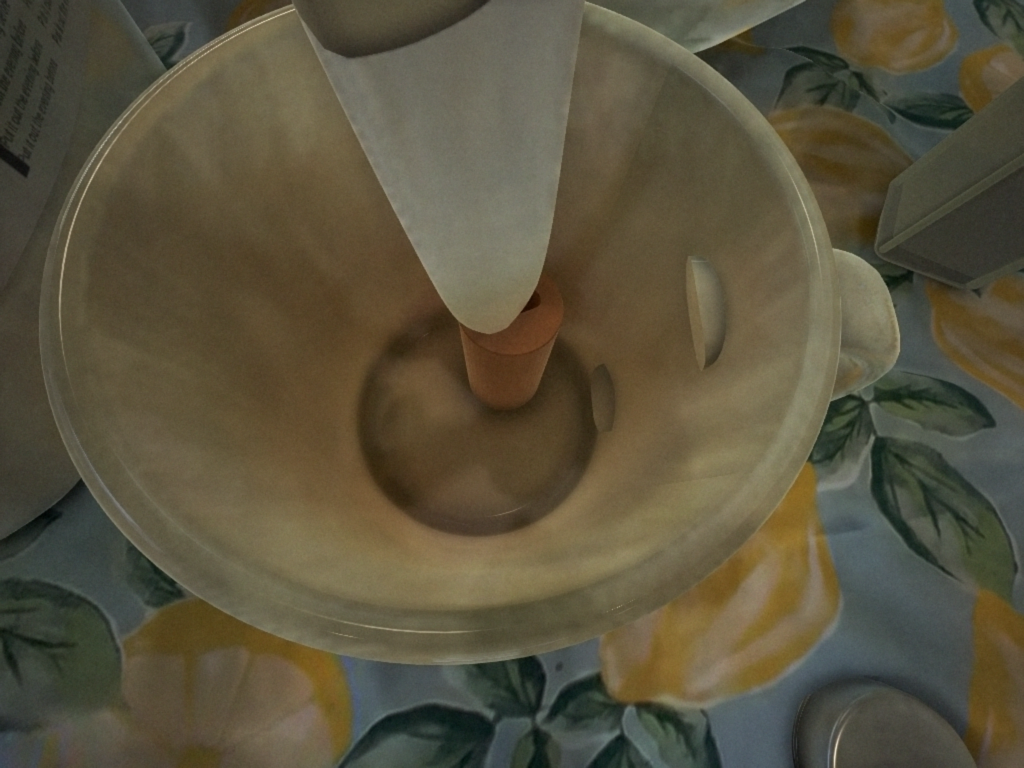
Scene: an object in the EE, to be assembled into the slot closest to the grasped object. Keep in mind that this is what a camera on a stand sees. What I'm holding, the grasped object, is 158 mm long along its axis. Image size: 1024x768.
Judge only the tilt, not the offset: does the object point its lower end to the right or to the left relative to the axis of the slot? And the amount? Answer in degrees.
Right, 1°
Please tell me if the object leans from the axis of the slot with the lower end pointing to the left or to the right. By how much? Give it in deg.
Right, 1°
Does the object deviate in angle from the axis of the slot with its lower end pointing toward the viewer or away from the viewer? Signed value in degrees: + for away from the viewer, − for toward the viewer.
+14
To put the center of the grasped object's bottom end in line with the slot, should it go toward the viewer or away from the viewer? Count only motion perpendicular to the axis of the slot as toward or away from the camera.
Away
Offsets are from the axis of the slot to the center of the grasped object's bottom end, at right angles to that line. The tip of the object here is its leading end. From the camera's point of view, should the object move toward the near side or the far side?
Toward the far side.
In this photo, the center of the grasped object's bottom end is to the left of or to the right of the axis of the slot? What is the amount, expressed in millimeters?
Left, 2.6 mm
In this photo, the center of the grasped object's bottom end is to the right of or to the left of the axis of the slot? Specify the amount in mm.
Left, 2.6 mm
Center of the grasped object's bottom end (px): [496, 327]
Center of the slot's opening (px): [510, 305]
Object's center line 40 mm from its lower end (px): [484, 236]
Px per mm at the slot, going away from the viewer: 4.1
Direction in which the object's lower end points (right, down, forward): [-0.01, 0.06, 1.00]
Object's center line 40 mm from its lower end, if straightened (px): [500, 138]
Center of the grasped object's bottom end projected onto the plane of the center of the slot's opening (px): [495, 345]
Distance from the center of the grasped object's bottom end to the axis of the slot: 10.0 mm
